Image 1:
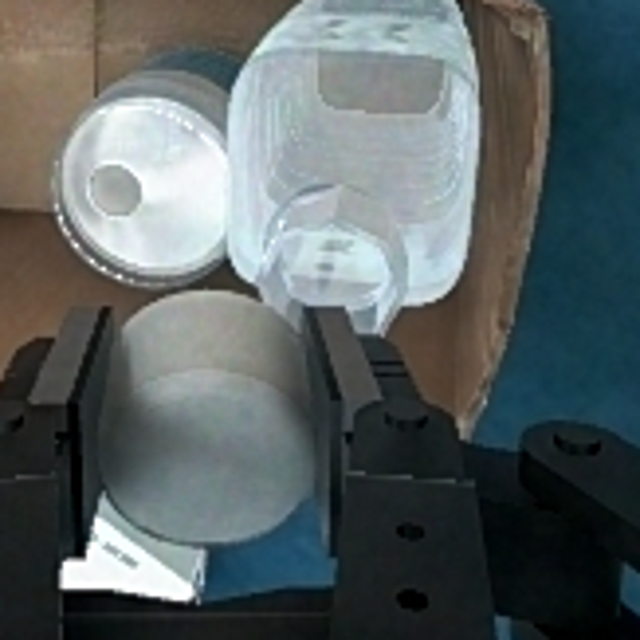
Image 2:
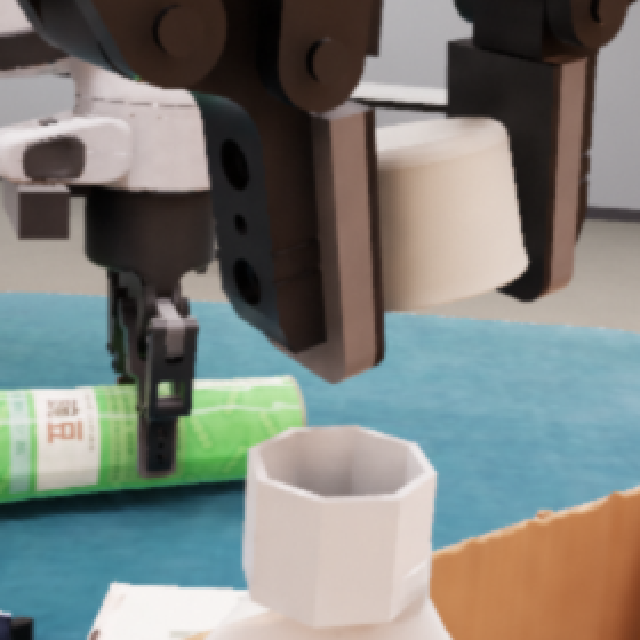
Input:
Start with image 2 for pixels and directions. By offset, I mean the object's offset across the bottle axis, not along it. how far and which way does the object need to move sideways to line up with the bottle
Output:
9 mm left

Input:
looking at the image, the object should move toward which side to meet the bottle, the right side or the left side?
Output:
the left side

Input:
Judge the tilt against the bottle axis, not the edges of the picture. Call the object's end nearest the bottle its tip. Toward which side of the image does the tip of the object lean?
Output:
Right

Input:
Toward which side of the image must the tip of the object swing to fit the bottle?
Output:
Left

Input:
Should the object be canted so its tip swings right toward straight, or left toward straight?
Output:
Left

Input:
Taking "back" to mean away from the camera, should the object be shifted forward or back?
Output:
forward
